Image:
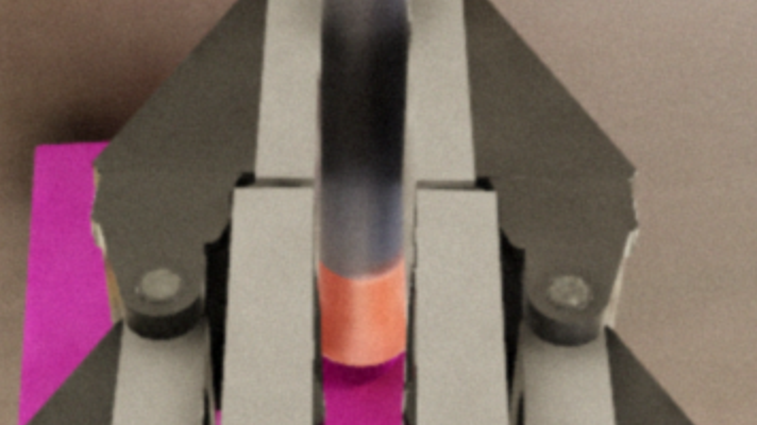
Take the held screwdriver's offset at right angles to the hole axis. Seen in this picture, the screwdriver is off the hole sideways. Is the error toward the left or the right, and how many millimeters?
Toward the right, 3 mm

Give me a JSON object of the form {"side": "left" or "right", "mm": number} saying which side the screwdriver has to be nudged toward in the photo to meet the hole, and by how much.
{"side": "left", "mm": 3}

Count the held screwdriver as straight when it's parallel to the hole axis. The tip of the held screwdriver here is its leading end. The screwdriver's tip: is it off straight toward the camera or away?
Away, by 10°.

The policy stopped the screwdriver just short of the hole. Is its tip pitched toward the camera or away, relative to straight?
Its tip is pitched away from the camera.
